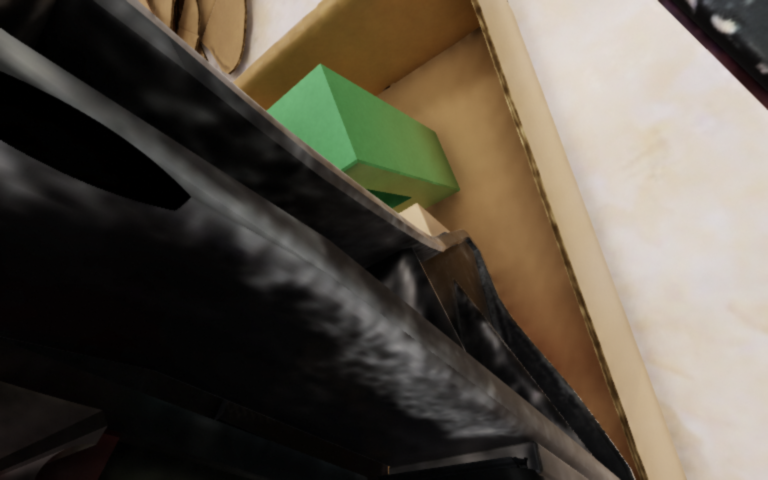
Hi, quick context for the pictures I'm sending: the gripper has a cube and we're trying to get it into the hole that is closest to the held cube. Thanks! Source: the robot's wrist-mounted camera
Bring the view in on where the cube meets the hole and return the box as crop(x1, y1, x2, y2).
crop(230, 50, 520, 340)
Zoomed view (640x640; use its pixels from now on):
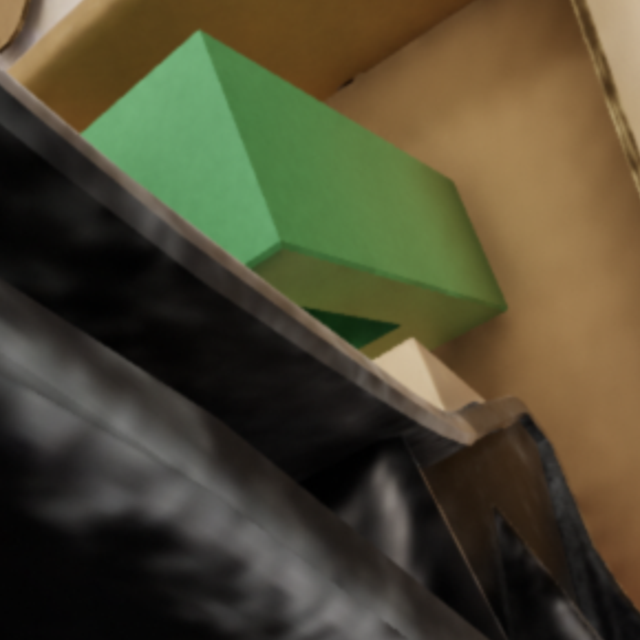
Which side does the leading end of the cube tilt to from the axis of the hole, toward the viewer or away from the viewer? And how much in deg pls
18° away
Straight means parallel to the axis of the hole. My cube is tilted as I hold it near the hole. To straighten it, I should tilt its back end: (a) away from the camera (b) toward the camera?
a
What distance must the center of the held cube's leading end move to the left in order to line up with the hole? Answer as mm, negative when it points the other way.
13.3
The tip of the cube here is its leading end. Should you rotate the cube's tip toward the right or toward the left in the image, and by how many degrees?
Toward the left, 2°
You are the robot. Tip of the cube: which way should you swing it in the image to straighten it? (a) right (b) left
b
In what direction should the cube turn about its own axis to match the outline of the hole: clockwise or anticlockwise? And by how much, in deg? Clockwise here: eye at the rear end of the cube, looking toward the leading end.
7° anticlockwise
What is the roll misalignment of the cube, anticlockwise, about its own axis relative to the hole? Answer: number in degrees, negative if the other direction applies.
-7
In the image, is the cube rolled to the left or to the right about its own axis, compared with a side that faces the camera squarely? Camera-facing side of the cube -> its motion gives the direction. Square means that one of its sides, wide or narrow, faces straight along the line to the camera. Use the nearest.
left
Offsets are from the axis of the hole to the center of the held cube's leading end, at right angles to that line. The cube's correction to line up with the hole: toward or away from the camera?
Away
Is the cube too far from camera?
No
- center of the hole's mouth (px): (270, 363)
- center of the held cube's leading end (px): (375, 417)
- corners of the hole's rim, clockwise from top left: (123, 406), (289, 304), (402, 325), (256, 405)
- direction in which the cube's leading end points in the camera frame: [-0.28, -0.83, 0.49]
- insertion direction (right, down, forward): [-0.35, -0.92, 0.19]
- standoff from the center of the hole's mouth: 16.0 mm
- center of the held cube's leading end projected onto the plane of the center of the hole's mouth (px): (341, 329)
